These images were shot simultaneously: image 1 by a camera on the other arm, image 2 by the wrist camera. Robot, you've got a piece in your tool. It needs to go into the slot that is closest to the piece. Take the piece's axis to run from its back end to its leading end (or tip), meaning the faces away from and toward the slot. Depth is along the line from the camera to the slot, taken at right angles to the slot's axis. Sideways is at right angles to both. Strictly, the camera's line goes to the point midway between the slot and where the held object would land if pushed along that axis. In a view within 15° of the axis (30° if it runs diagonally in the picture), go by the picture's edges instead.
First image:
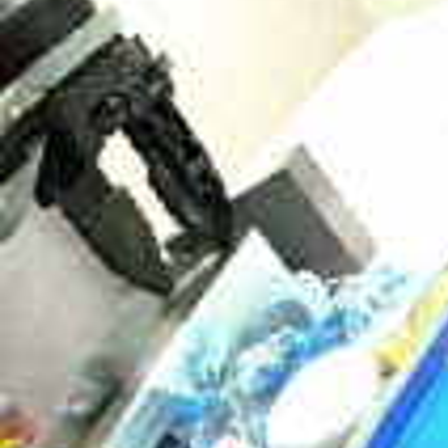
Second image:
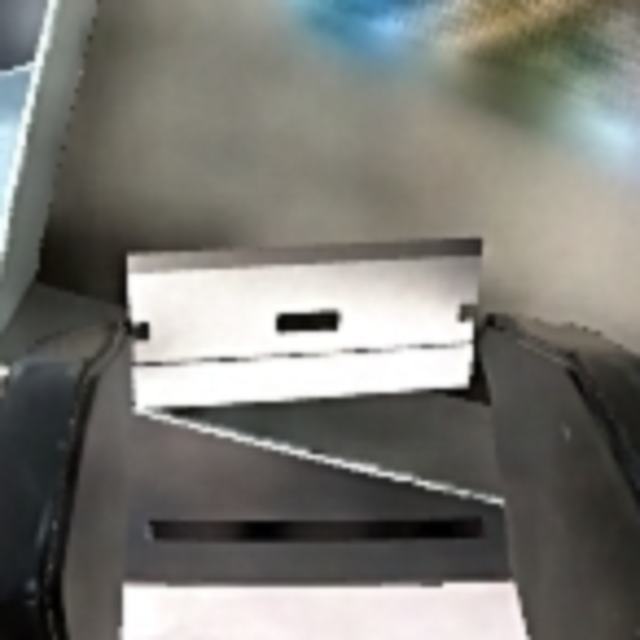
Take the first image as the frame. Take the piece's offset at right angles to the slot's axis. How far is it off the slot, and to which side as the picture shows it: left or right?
2.6 mm to the right
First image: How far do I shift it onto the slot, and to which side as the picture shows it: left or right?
2.6 mm to the left
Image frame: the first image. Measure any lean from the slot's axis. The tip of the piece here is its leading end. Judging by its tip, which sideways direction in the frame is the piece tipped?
Right
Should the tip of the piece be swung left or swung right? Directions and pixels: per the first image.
It should be swung left.
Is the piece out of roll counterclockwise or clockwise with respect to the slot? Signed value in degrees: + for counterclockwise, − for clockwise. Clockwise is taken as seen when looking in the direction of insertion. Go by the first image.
7
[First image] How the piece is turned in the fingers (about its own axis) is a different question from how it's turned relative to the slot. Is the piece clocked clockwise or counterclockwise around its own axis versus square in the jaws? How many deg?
counterclockwise, 6°
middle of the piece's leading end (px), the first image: [206, 259]
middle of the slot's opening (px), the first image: [217, 231]
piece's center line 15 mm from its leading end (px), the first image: [190, 281]
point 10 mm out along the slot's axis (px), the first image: [208, 246]
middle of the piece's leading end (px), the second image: [305, 397]
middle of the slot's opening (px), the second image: [318, 531]
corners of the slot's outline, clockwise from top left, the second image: [149, 519], [482, 517], [489, 537], [146, 540]
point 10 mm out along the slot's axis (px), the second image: [321, 463]
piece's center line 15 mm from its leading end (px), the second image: [309, 282]
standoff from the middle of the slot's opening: 17.8 mm
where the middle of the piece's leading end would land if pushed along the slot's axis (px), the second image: [301, 521]
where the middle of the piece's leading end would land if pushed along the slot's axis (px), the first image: [223, 232]
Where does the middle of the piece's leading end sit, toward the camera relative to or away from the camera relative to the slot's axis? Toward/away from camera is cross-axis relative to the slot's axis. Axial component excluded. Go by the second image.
away
